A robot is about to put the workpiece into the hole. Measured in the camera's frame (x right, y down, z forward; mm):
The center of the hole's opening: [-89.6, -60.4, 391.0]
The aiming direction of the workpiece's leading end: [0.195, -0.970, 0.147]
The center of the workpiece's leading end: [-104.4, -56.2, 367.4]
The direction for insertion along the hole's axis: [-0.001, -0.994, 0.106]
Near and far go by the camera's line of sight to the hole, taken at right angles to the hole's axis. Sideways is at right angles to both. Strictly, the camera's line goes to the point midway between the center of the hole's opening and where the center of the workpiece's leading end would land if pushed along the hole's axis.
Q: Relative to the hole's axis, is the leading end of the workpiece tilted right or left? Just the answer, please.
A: Right
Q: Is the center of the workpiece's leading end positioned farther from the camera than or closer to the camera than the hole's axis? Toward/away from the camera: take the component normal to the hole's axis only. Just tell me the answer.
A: Closer
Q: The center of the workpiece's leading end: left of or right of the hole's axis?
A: Left
